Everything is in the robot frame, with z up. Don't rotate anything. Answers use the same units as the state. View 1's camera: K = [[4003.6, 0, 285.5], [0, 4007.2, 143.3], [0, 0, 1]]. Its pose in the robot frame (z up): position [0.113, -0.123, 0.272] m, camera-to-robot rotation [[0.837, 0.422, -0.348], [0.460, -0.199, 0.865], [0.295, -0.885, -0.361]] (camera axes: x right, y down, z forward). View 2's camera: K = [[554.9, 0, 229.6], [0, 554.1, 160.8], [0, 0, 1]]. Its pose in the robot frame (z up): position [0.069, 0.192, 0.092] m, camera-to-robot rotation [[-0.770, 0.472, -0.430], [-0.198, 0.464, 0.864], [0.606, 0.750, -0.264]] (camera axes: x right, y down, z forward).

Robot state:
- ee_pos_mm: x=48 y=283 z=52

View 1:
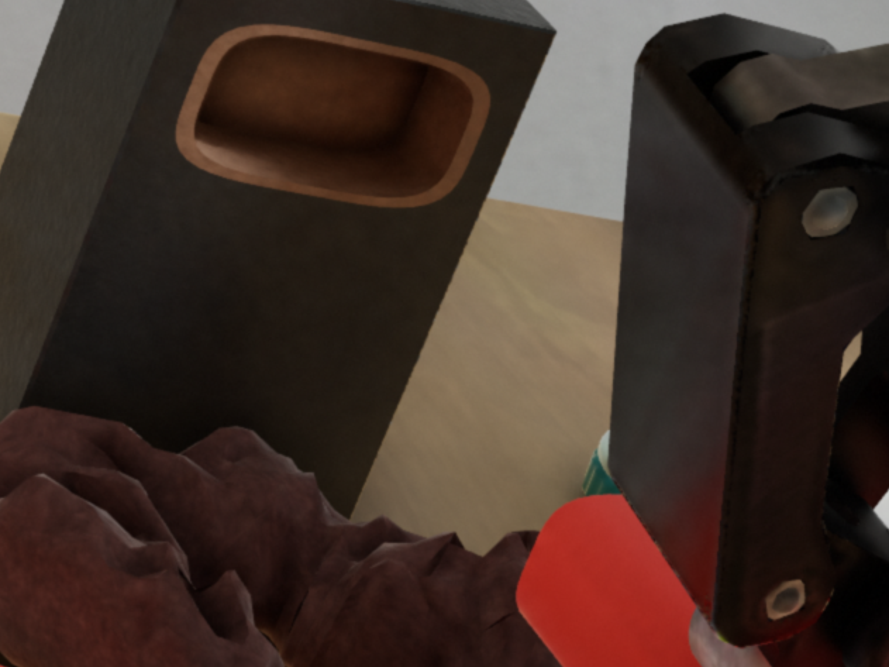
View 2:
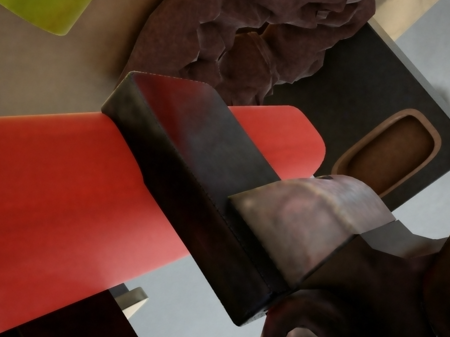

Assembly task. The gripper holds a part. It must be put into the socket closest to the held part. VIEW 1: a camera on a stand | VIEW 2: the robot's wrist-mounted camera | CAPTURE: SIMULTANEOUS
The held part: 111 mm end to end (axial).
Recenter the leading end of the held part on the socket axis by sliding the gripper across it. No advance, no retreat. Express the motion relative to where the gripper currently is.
x=-2 y=-2 z=9
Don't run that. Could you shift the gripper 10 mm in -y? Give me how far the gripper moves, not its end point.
x=0 y=-10 z=0
